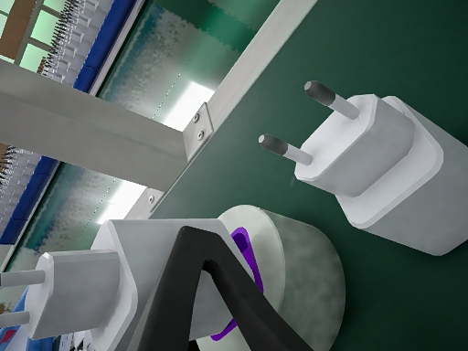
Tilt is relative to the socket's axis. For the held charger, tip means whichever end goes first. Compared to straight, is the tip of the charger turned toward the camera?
No
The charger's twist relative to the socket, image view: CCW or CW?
CCW
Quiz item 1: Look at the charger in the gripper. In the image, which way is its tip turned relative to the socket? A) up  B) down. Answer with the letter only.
A
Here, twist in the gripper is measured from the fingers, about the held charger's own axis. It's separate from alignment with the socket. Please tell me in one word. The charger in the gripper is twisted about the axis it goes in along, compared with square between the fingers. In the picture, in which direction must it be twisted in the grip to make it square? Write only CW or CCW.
CW
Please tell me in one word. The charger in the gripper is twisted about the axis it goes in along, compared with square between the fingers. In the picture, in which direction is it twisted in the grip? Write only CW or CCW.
CCW
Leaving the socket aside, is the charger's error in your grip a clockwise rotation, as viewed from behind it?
No
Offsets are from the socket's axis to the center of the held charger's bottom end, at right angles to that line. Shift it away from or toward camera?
Away
